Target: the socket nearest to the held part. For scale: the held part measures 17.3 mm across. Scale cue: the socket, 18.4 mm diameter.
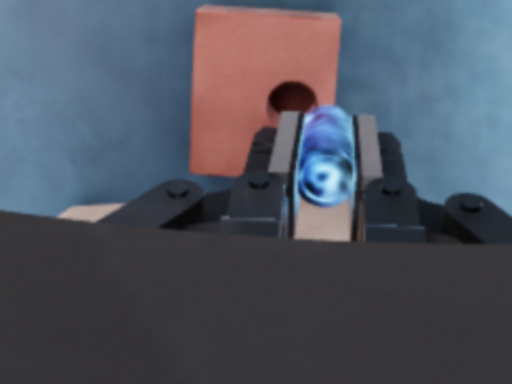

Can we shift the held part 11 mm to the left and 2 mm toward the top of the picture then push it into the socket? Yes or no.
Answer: No. Swing the held part's tail end 4° to the right and 5° toward the top of the picture, pivoting on its leading end. Then make that move, and guide it straight in.
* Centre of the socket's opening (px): (292, 106)
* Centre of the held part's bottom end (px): (327, 130)
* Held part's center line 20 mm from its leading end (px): (326, 153)
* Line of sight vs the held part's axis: 20°
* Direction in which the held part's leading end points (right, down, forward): [0.04, -0.25, 0.97]
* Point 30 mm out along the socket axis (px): (293, 127)
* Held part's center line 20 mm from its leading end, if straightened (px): (331, 147)
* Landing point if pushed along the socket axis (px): (322, 112)
